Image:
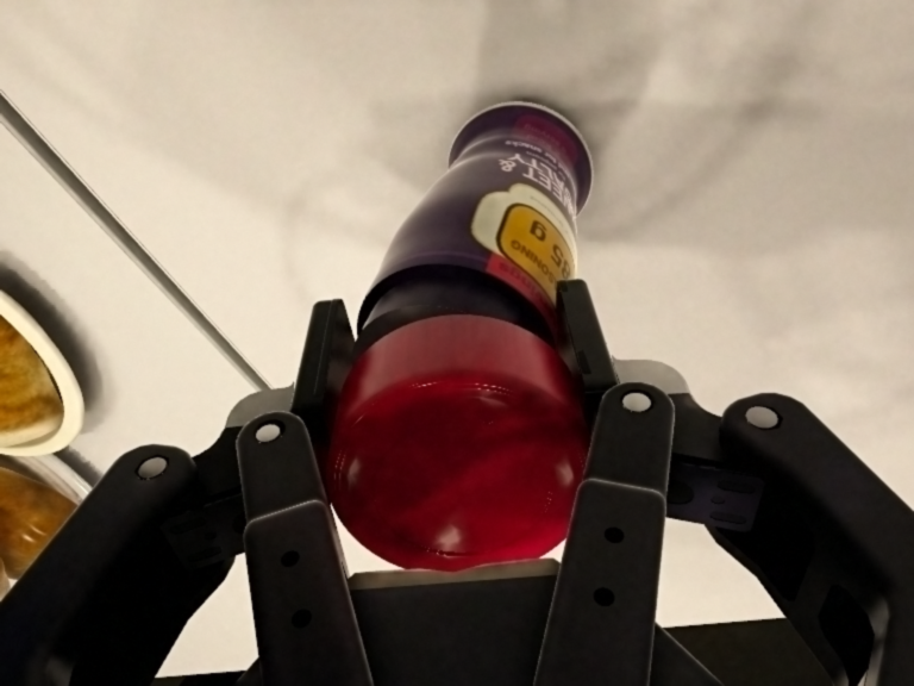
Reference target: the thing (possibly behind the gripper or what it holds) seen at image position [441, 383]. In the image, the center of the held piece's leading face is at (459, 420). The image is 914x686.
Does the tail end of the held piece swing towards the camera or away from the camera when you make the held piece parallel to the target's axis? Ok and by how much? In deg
away, 13°
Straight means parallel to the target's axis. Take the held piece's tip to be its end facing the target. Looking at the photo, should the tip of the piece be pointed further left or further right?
It should be pointed further right.
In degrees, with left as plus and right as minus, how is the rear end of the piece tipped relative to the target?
-11°
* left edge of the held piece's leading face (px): (340, 393)
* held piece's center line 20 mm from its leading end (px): (461, 486)
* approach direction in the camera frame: [0.23, -0.62, 0.75]
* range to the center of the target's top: 14.9 cm
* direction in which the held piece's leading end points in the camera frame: [-0.01, -0.50, 0.86]
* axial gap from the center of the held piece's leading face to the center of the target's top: 9.6 mm
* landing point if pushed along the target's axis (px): (469, 389)
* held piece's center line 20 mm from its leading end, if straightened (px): (435, 496)
